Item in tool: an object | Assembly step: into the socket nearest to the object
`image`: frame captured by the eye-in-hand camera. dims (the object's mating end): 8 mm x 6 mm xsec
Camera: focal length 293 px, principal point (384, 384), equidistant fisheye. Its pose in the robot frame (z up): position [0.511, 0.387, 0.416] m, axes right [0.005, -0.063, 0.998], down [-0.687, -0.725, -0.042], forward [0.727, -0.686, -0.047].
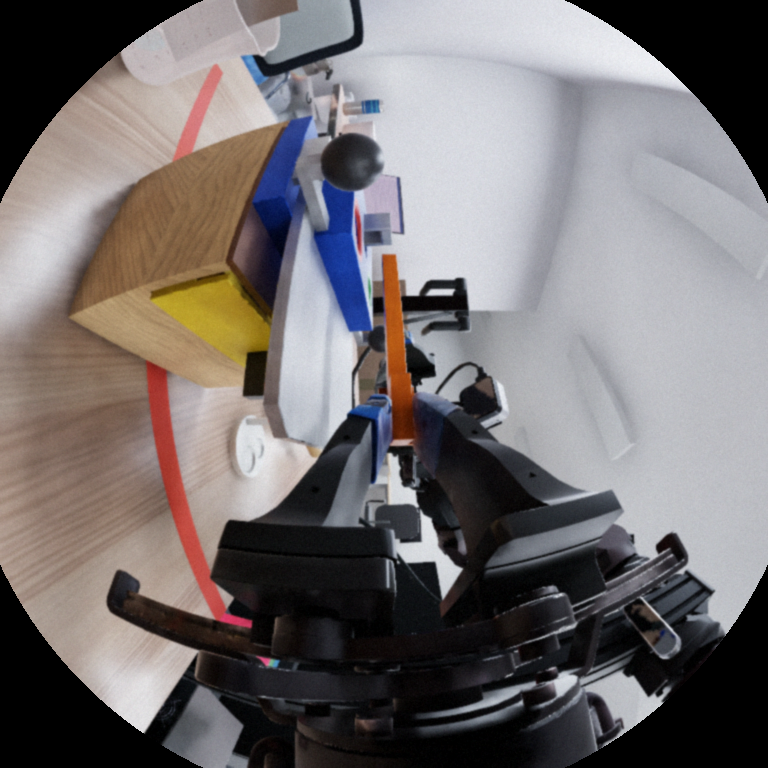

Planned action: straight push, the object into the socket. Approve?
No. Swing the object's tail end 2° to the far side, pivoting on its leading end. Roll it 6° counterclockwise, as seen from its tail end. Shift the object 9.8 mm left. Then guide it straight in.
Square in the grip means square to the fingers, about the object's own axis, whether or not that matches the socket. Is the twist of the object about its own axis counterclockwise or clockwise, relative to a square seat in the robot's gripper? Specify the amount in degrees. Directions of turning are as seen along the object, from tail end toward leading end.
1° clockwise
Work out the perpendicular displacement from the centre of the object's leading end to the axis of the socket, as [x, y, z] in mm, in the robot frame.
[-0.1, 0.2, -9.8]
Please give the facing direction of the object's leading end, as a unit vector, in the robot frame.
[0.88, 0.48, -0.01]
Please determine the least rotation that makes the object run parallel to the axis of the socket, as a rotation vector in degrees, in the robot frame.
[0, 0, 2]
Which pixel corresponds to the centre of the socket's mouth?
(371, 237)
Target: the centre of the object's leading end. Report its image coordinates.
(388, 256)
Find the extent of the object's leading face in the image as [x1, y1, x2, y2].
[381, 253, 396, 259]
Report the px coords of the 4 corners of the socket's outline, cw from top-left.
(361, 232), (380, 231), (381, 242), (363, 243)
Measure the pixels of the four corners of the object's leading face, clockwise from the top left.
(382, 253), (396, 253), (395, 259), (381, 259)
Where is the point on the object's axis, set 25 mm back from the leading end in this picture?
(391, 291)
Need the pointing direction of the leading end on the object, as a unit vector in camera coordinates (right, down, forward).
[-0.03, -0.95, 0.31]
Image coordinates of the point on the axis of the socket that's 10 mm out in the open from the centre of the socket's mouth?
(371, 249)
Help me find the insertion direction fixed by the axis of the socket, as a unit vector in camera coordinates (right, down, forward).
[-0.03, -0.96, 0.27]
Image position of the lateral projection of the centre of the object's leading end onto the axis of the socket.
(371, 257)
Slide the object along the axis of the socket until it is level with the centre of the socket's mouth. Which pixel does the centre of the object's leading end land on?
(387, 236)
